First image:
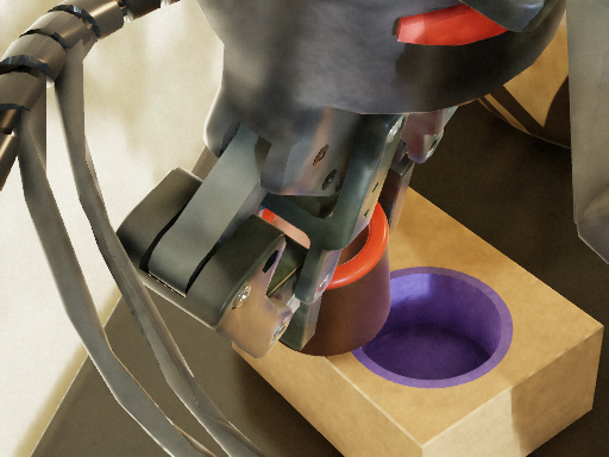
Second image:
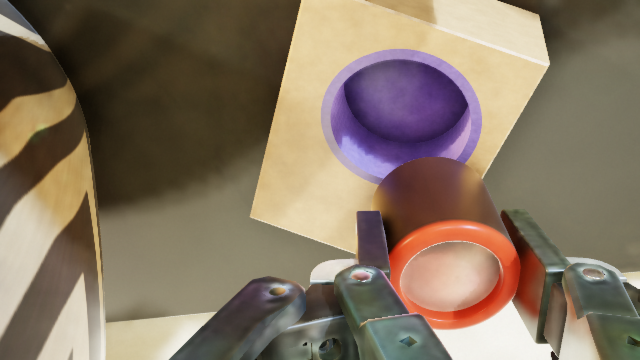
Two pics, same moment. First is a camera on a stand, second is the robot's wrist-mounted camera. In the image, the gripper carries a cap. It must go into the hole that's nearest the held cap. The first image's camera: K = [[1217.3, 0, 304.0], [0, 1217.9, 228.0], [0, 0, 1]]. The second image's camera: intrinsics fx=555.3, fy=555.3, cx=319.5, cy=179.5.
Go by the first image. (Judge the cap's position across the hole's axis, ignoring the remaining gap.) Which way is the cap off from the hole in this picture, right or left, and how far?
Left, 29.7 mm

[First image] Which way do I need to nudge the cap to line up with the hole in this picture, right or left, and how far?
Right, 29.7 mm

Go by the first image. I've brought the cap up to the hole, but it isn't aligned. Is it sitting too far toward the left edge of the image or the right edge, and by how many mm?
The left edge, 29.7 mm

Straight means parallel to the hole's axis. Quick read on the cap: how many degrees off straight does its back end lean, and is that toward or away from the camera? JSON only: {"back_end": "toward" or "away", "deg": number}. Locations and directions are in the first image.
{"back_end": "toward", "deg": 13}

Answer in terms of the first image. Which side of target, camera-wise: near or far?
Far.
